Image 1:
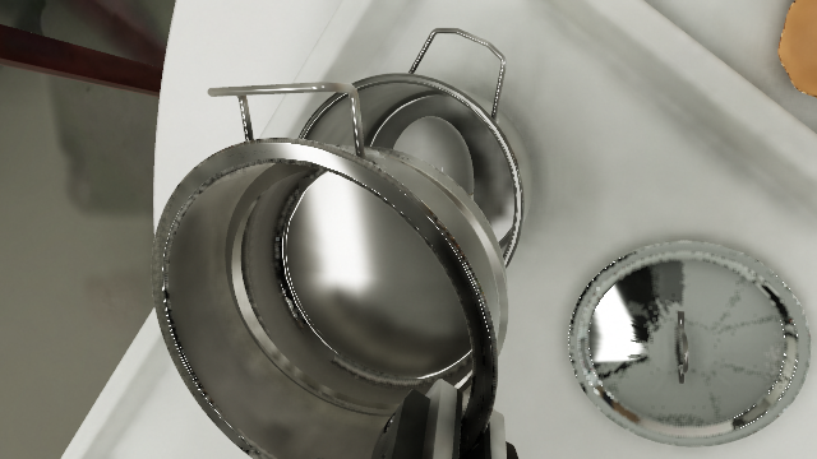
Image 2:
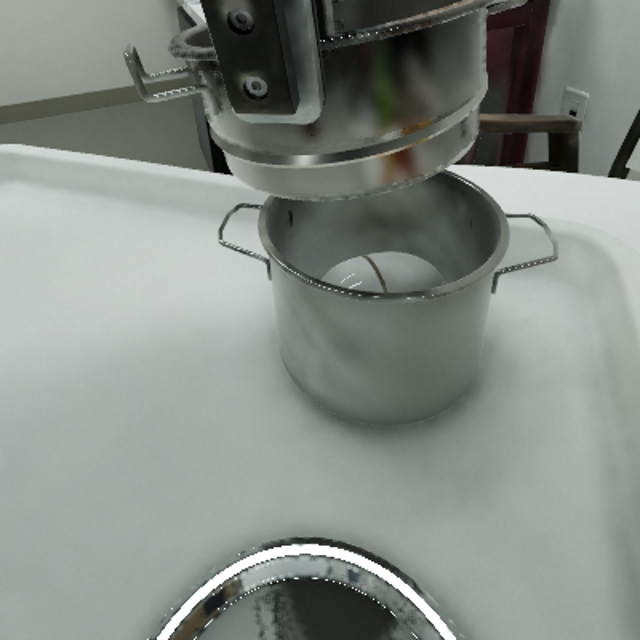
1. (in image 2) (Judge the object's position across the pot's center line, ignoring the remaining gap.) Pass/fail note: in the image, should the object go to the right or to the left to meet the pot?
To the right

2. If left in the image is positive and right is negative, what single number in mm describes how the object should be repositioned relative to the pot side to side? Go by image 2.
-11 mm

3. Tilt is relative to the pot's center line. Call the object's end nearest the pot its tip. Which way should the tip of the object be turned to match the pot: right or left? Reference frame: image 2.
Left

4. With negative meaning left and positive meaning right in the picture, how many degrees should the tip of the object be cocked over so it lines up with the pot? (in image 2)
-7°

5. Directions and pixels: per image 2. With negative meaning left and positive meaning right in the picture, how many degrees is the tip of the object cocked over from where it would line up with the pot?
7°

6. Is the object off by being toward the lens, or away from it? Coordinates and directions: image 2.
Toward the lens, 14 mm.

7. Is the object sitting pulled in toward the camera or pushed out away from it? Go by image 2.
Pulled in toward the camera, 14 mm.

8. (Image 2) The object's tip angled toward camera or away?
toward
